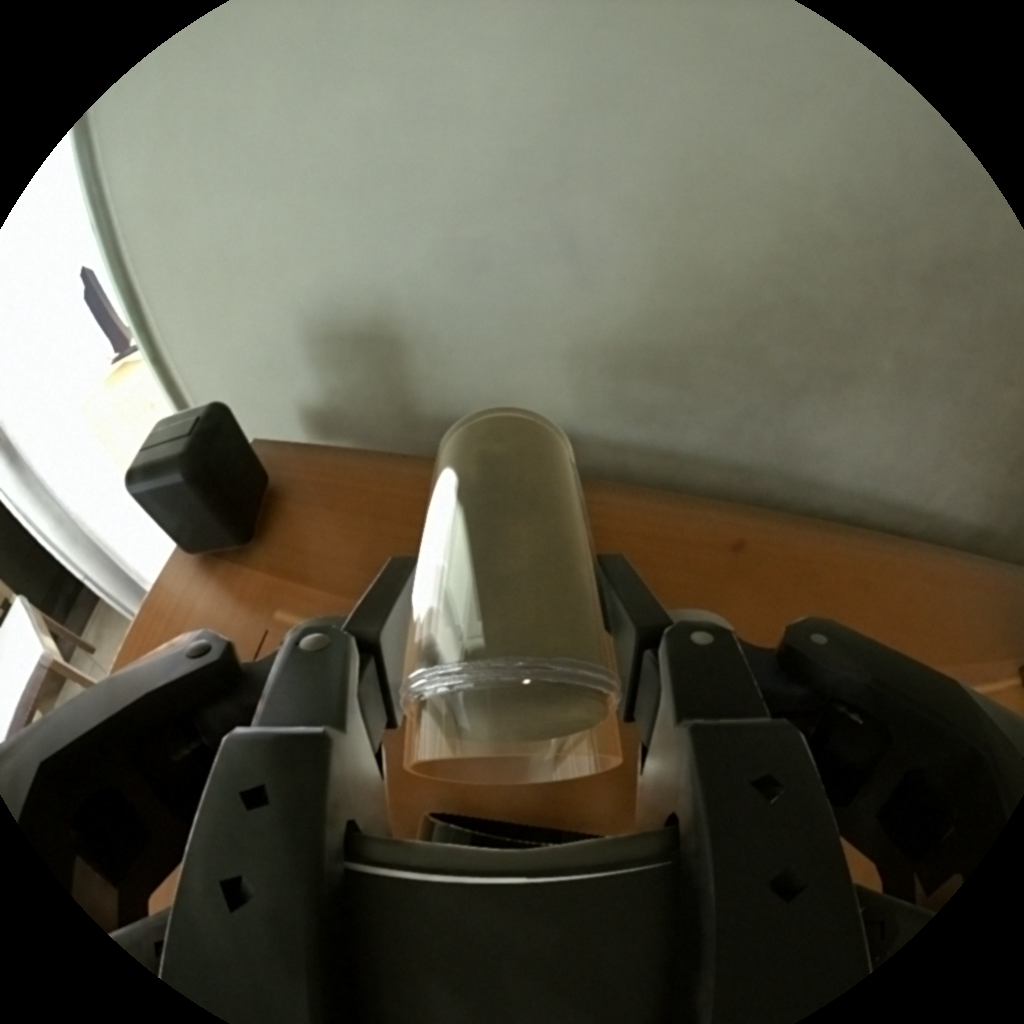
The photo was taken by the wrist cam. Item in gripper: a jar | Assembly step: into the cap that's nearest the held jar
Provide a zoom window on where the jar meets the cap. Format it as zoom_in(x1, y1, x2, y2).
zoom_in(140, 280, 770, 910)
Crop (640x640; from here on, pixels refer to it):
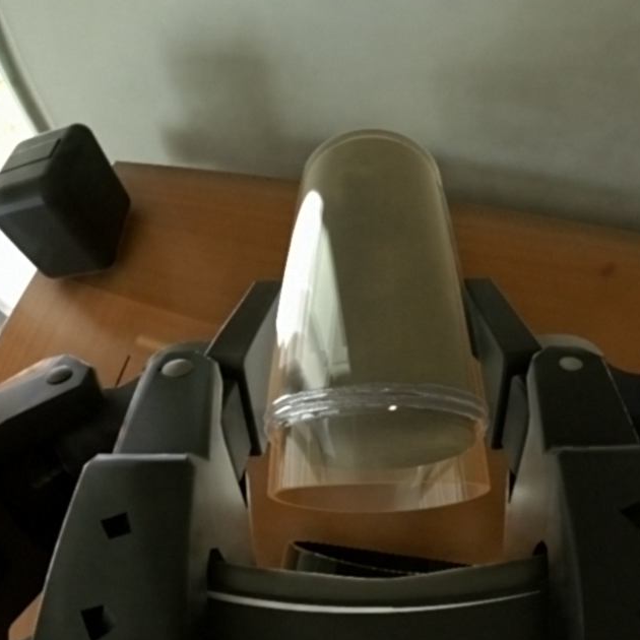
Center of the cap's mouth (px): (388, 559)
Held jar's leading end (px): (379, 500)
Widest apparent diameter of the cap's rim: 196 px
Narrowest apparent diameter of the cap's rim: 18 px
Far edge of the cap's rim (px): (388, 553)
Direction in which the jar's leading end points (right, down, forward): [0.03, 0.71, -0.71]
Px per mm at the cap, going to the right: 4.6
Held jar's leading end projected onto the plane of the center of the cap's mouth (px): (366, 566)
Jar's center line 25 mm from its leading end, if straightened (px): (400, 377)
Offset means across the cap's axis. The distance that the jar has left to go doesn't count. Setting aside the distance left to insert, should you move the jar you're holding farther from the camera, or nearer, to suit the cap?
Farther
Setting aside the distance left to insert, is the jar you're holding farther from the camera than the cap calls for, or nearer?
Nearer
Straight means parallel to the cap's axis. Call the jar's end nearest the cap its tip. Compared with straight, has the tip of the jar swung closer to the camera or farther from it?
closer
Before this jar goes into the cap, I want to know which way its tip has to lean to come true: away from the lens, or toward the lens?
Away from the lens
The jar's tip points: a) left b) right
b
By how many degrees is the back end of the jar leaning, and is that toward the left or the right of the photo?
11°, toward the left.
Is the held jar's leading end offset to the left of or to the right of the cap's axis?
Left
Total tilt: 12°
